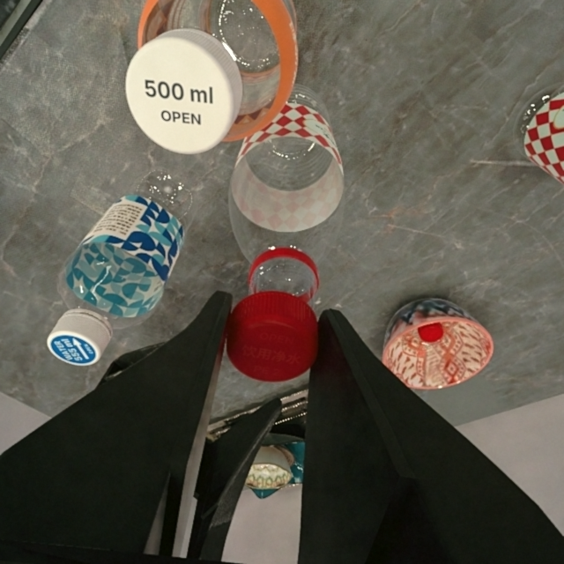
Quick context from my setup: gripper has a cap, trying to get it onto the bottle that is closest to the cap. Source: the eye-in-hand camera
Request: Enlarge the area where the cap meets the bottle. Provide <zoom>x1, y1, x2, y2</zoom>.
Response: <zoom>180, 180, 390, 390</zoom>
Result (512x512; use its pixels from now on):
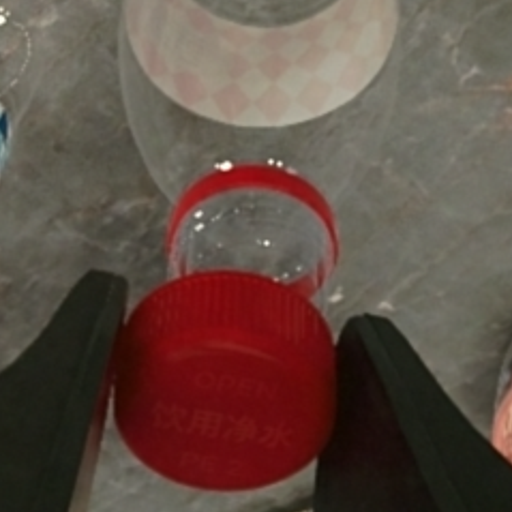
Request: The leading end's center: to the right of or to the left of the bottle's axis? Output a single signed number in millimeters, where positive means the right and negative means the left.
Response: -3
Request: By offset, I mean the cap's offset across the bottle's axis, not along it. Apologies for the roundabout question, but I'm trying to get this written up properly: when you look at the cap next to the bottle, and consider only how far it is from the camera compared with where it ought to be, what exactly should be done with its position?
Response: Move it farther from the camera
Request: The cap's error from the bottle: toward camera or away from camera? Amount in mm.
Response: Toward camera, 8 mm.
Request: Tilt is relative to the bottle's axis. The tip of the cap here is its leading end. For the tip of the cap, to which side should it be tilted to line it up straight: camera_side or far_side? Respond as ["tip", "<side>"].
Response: ["tip", "camera_side"]
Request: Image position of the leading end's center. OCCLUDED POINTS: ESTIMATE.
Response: [227, 355]
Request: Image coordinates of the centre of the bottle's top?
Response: [250, 301]
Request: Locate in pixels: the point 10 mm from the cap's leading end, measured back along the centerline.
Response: [224, 409]
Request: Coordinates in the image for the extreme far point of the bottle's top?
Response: [246, 356]
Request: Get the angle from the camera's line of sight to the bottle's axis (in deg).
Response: 42
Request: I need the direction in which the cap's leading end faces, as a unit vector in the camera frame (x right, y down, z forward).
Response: [0.02, -0.58, 0.82]
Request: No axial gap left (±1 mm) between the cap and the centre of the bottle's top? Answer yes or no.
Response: No
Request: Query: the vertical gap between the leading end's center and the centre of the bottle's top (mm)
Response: 19
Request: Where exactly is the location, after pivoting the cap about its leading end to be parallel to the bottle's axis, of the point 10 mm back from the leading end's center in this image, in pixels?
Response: [223, 413]
